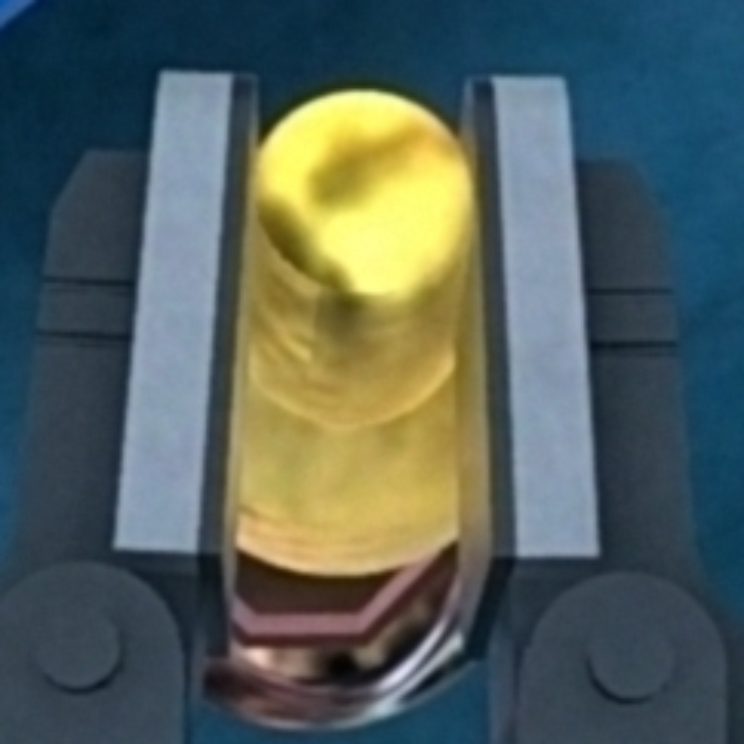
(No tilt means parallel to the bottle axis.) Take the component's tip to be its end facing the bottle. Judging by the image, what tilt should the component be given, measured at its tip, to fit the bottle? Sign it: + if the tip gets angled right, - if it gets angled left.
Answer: 2.0°
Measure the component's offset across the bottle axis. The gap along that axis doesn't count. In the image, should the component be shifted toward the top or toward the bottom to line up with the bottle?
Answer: Toward the bottom
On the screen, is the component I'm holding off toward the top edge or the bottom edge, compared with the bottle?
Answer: top
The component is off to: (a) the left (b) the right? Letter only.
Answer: b
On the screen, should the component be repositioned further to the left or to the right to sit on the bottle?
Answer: It should be repositioned further to the left.
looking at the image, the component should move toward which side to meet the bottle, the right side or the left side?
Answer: the left side
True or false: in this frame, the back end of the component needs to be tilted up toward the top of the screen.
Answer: False
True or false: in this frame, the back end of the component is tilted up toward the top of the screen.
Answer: True
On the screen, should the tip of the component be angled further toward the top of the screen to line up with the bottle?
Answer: Yes
